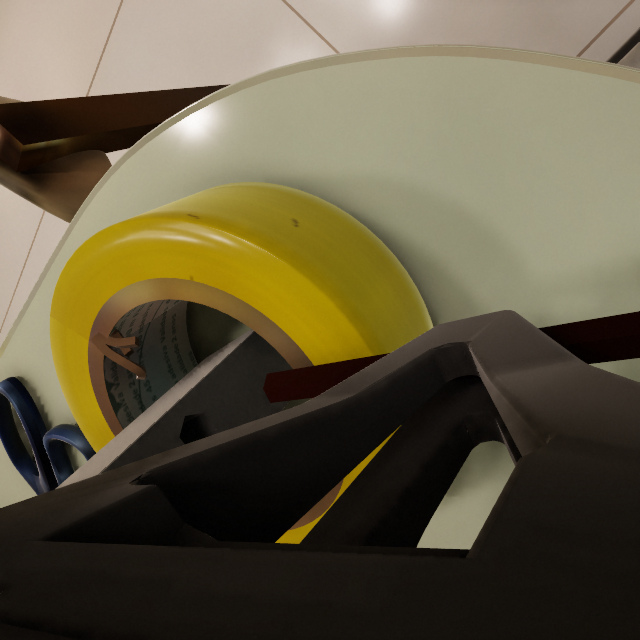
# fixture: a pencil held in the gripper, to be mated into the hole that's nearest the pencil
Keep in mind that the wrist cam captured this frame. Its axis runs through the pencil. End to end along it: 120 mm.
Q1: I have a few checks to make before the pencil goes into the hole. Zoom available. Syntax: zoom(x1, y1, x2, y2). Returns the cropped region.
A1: zoom(150, 240, 430, 520)
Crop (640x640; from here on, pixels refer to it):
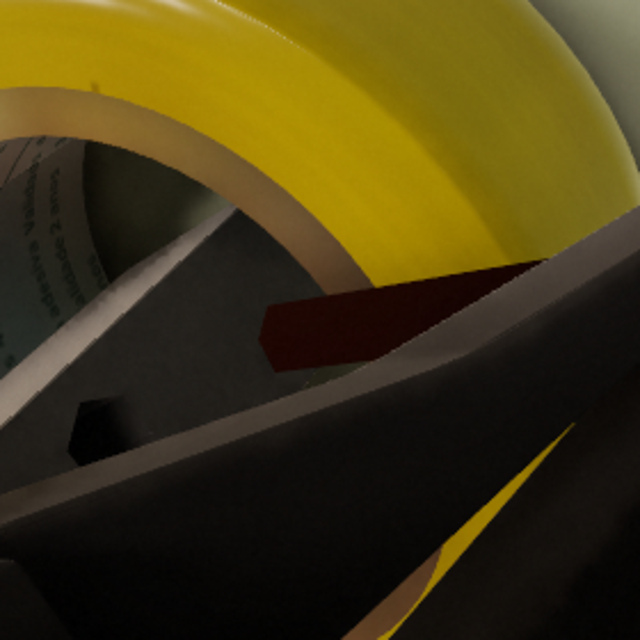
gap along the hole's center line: 33.5 mm
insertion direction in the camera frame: [-0.72, 0.42, 0.56]
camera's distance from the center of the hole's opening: 14.3 cm

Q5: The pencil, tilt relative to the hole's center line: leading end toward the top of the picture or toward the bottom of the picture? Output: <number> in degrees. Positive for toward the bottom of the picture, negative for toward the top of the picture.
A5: -14
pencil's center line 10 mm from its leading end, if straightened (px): (353, 301)
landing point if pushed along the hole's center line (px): (90, 436)

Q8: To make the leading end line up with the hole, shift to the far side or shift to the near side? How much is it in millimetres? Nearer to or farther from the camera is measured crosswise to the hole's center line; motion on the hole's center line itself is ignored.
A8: 2.4 mm to the far side

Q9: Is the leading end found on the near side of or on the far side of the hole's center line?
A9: near side
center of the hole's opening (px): (111, 441)
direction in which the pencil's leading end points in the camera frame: [-0.80, 0.18, 0.57]
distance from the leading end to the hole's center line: 2.9 mm
